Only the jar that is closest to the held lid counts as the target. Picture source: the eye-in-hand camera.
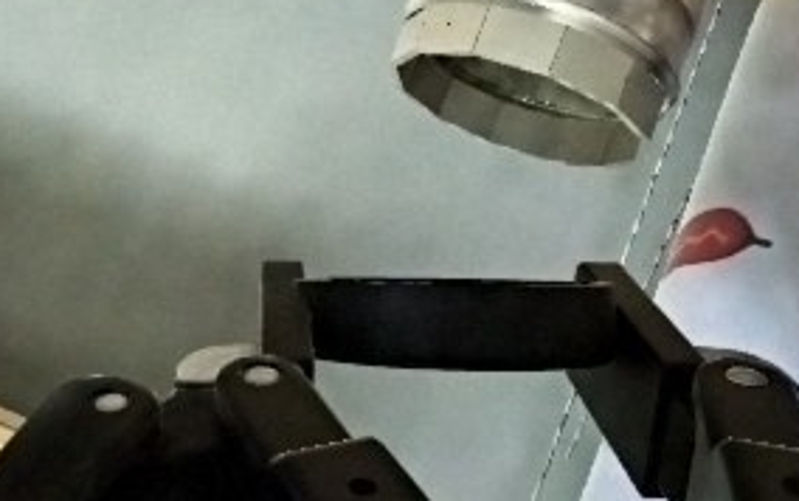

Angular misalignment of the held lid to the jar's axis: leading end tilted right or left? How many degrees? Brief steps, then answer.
Leading end at (449, 280)
10 mm back along its center line: (449, 343)
If it were straight, that would be at (426, 338)
The difference has a component of 22.7 px right
At about 6.45 px/mm, that's 22.7 / 6.45 = 3.5 mm
Its rear end leans asin(3.5 / 10) = 20° that way, so its leading end points left
Answer: Left, 20°
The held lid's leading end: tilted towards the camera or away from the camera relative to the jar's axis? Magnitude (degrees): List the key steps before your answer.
If it were straight, the held lid would be seen about 82° from end-on
It's seen about 91° from end-on
Its rear end leans 91 - 82 = 9° away from the camera, so its leading end points towards the camera
Answer: Towards, 9°
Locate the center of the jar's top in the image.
(513, 112)
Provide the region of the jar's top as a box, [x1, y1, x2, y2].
[389, 49, 649, 169]
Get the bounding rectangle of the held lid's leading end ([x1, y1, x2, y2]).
[292, 277, 614, 284]
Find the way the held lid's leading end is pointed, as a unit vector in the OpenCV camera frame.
[0.01, -1.00, 0.07]
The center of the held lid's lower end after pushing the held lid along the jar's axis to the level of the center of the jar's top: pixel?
(513, 113)
